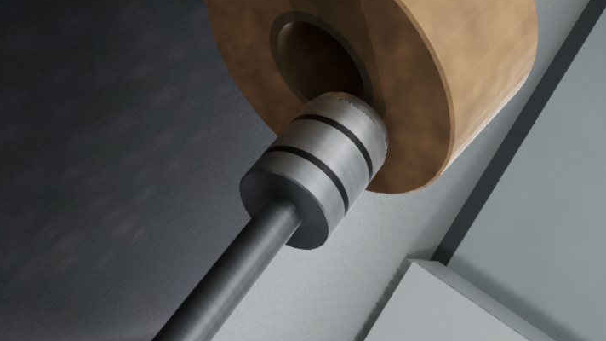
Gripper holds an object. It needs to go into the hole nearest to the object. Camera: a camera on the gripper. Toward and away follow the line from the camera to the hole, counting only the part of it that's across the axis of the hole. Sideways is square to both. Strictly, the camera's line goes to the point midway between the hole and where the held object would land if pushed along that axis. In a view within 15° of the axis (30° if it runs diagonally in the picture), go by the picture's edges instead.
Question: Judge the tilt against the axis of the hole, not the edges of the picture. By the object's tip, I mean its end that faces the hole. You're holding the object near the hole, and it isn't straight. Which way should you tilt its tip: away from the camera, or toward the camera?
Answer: toward

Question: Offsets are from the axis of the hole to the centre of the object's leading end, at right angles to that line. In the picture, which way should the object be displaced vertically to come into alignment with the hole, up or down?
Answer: Up

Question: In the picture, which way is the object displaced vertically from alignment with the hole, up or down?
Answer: Down

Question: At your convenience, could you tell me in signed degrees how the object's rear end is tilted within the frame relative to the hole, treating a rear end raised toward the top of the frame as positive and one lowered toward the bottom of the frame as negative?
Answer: -7°
